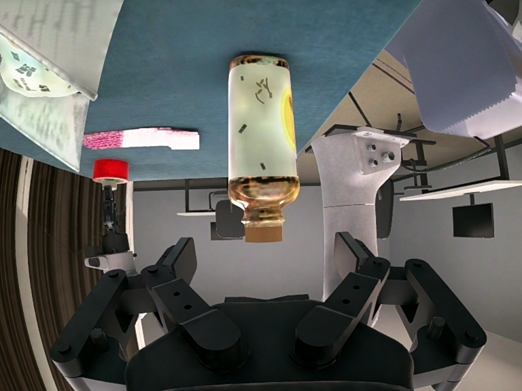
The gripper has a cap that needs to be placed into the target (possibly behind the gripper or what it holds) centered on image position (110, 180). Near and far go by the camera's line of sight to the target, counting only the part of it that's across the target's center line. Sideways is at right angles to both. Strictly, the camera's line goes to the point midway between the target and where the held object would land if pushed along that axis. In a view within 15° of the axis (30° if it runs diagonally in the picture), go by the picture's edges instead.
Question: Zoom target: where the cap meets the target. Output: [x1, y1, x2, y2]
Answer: [60, 140, 160, 240]
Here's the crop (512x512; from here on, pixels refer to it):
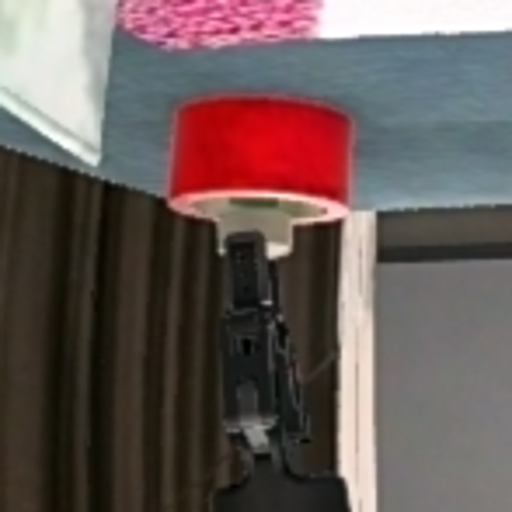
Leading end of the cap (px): (254, 218)
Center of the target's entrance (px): (258, 208)
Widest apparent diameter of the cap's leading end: 73 px
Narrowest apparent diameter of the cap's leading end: 19 px
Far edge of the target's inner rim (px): (257, 220)
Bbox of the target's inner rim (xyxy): [190, 196, 327, 220]
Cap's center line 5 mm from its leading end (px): (254, 227)
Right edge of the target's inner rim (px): (327, 211)
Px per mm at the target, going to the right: 1.8
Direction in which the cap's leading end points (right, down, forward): [-0.16, -0.98, 0.13]
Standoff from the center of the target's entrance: 4.7 mm
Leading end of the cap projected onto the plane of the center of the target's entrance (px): (254, 209)
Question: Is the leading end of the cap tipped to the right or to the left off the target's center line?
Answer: Left
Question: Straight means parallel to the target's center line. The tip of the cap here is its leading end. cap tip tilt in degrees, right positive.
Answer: -4.9
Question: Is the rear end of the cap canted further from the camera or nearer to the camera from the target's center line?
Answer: Nearer
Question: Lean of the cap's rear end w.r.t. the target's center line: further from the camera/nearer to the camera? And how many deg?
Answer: Nearer, 5.3°
